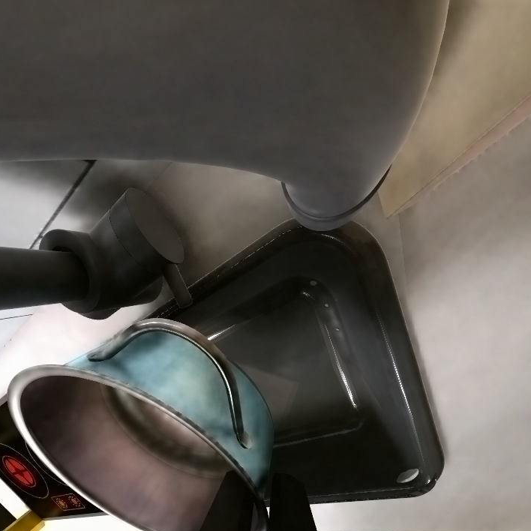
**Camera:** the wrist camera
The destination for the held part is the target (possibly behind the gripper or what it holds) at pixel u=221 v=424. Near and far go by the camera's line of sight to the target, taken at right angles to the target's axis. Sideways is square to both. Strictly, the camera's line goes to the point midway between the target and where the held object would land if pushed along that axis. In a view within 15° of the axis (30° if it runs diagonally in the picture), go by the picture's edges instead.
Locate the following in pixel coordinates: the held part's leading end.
[188, 409]
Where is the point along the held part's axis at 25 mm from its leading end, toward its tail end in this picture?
[166, 439]
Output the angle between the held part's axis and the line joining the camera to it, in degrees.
51
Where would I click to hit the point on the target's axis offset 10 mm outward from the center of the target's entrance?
[216, 432]
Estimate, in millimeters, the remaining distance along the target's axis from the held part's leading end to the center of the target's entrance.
22.3 mm
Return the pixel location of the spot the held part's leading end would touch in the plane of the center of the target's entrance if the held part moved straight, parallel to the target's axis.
[203, 392]
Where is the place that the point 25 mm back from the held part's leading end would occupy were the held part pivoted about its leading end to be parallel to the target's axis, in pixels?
[165, 433]
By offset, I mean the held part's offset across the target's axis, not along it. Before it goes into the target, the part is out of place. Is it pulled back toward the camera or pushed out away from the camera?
Pulled back
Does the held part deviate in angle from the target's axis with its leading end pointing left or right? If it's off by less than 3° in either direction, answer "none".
left
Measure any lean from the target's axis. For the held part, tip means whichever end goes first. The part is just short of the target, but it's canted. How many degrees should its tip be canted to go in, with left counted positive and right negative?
-5°
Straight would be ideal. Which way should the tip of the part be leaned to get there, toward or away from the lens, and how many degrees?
Away from the lens, 7°
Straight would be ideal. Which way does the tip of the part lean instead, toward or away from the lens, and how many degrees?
Toward the lens, 7°
